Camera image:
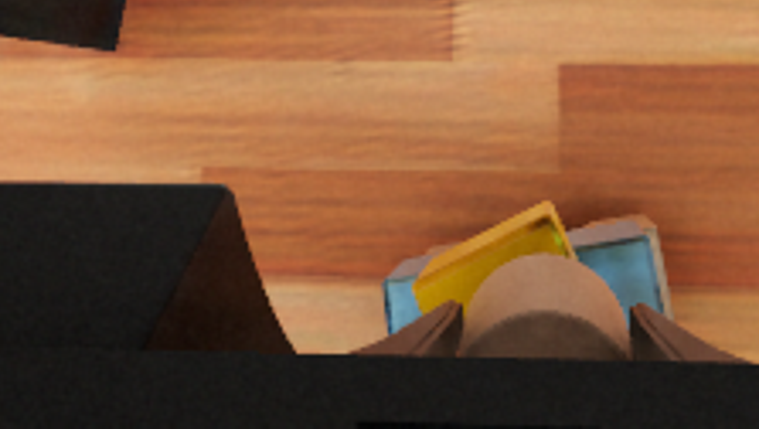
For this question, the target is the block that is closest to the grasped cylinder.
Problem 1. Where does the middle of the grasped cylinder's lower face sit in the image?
[545, 342]
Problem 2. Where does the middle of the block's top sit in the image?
[513, 327]
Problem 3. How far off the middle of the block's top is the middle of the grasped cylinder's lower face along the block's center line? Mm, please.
Unclear when looking along the axis: about 5 to 25 mm. A look from the side would help.
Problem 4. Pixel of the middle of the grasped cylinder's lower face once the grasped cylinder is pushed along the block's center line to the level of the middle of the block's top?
[545, 328]
